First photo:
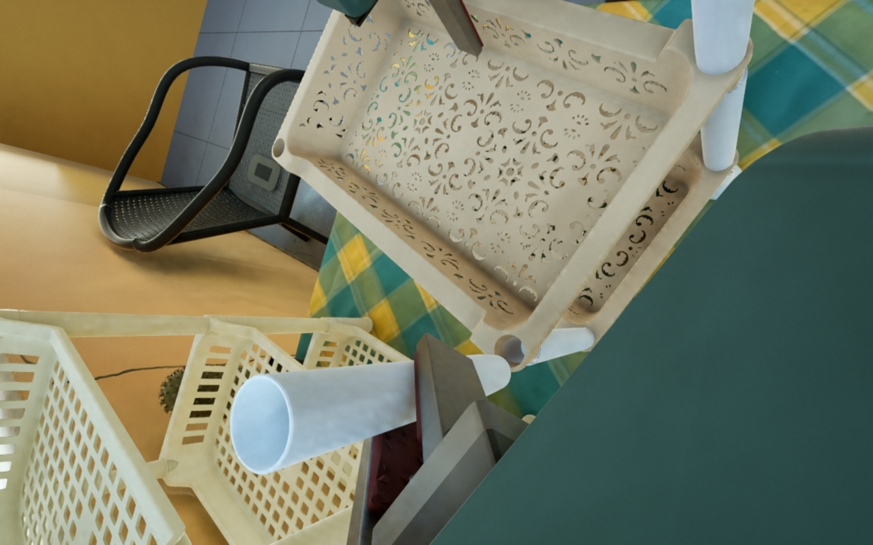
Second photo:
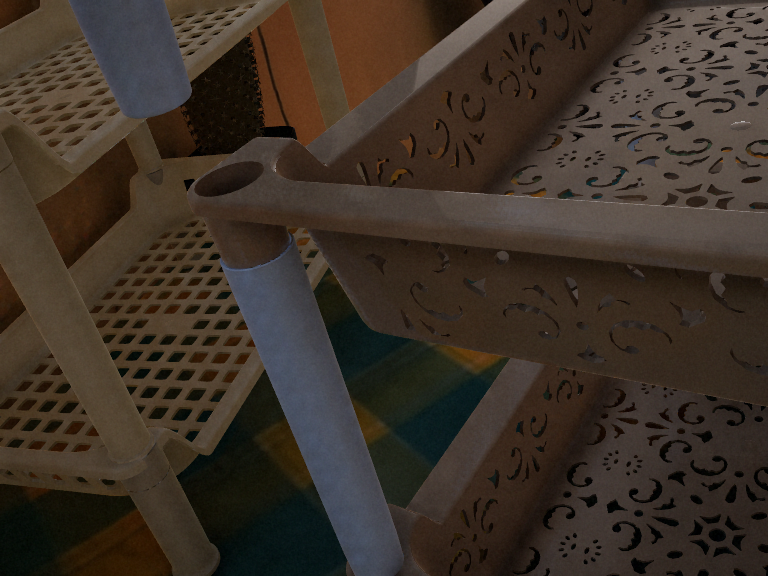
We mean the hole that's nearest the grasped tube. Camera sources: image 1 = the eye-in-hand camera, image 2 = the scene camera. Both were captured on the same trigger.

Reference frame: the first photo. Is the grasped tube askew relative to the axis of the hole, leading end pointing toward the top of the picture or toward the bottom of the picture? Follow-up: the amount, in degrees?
1° down
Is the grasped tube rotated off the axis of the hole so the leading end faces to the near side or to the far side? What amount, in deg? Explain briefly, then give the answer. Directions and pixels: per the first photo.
If it were straight, the grasped tube would be seen about 27° from end-on
It's seen about 22° from end-on
Its rear end leans 27 - 22 = 5° to the near side, so its leading end points to the far side
So: 5° to the far side
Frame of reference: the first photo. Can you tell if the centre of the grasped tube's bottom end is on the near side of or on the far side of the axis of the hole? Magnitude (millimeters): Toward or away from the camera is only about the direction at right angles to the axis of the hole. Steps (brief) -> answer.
The first photo: leading end at (494, 372), hole at (509, 350)
The second photo: leading end at (157, 101), hole at (229, 178)
Let g be the gap along the axis, d the offset away from the first photo's camera, and s the offset downward in the first photo
s ≈ 8.3 mm
In the first photo it looks 7.9 mm out along the axis: 0.41 g + 0.91 d - 0.04 s = 7.9
In the second photo it looks 19.7 mm out along the axis: 0.93 g + 0.37 d = 19.7
Solving: g = 21.4 mm, d = -0.6 mm
So: 0.6 mm to the near side
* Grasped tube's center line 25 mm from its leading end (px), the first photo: (471, 377)
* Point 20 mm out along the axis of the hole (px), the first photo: (491, 353)
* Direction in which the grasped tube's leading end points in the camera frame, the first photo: [0.50, 0.13, 0.86]
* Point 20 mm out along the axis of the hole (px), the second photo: (197, 94)
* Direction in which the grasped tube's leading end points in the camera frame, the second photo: [0.20, 0.78, 0.59]
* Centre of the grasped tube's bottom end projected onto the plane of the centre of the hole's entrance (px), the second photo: (194, 192)
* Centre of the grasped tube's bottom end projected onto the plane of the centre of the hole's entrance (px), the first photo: (514, 367)
